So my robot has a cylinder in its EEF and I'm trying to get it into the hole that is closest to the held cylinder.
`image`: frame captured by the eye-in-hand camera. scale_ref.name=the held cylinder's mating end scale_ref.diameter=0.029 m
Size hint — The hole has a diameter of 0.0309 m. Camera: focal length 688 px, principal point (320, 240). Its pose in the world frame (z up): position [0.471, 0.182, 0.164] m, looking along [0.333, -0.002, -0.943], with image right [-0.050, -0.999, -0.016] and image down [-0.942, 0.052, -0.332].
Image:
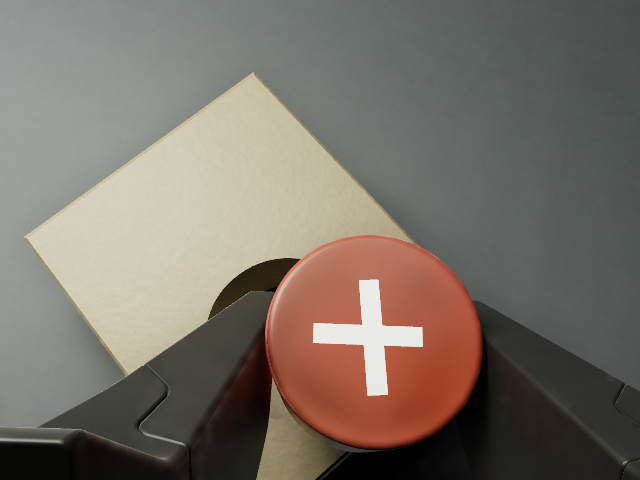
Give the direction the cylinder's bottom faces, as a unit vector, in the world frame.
[0.02, 0.06, -1.00]
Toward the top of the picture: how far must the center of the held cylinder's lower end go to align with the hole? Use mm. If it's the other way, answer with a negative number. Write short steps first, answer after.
Bottom at (356, 367), hole at (287, 335)
Gap along the axis ≈ 7.0 mm
Pushed straight in, it lands at (355, 373)
Its miss has a component of 38.0 px toward the bottom of the picture
Scale that way ≈ 5.35 px/mm
Offset = 38.0 / 5.35 = 7.1 mm
=> 7.1
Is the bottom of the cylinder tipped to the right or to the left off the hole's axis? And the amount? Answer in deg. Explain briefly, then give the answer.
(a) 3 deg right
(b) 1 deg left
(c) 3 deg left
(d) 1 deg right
Bottom at (356, 367)
30 mm back along its center line: (377, 335)
If it were straight, that would be at (364, 332)
The difference has a component of 13.0 px to the right
At about 7.48 px/mm, that's 13.0 / 7.48 = 1.7 mm
Its top leans asin(1.7 / 30) = 3° that way, so its bottom points to the left
=> c
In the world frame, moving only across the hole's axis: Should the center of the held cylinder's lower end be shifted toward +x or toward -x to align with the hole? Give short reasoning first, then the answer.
Move to the right ≈ -12.7 mm, along [-0.05, -1.00, 0.00]
Move toward the bottom of the picture ≈ -7.1 mm, along [-1.00, 0.05, 0.00]
x: -12.7 × -0.05 + -7.1 × -1.0 = 7.7 mm
=> +x
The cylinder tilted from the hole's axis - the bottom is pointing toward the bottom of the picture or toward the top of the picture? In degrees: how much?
1 deg up
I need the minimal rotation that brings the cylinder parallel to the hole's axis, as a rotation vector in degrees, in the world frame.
[-3, 1, 0]
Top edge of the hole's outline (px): (288, 257)
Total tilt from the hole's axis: 3 deg
